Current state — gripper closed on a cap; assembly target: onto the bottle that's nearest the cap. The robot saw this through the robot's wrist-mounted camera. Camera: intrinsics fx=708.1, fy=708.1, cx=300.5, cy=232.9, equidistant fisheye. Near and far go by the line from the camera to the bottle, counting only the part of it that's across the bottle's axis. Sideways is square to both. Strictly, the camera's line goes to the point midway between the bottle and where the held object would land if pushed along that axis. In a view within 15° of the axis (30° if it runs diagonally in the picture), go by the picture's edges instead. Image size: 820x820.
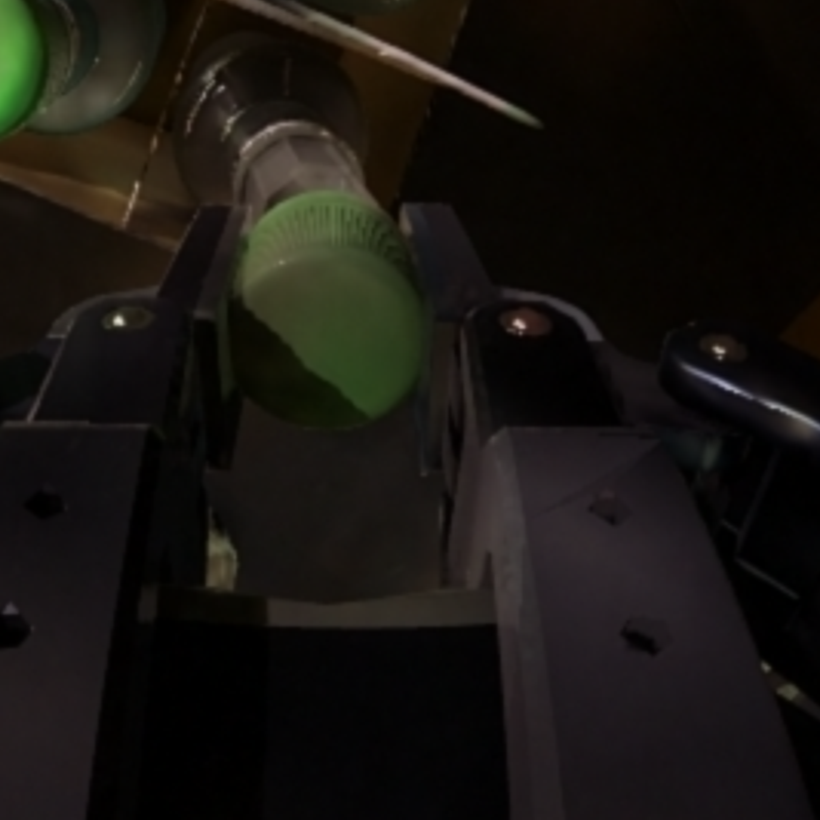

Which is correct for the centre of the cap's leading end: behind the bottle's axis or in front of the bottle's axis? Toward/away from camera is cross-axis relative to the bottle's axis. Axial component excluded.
Behind

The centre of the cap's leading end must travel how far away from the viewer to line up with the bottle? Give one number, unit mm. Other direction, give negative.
-4

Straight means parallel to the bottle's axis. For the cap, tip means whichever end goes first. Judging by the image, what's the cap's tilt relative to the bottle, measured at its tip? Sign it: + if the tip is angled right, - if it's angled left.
9°

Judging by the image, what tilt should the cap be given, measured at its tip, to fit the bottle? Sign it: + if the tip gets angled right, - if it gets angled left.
-9°

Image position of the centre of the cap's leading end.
(327, 272)

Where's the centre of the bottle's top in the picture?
(316, 225)

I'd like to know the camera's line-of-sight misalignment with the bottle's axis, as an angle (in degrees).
21°

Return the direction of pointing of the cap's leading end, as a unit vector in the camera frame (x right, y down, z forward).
[0.03, -0.34, 0.94]

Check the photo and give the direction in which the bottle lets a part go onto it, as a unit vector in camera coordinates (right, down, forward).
[-0.14, -0.33, 0.94]

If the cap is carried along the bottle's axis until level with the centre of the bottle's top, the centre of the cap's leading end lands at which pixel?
(317, 251)

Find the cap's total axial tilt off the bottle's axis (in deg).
10°
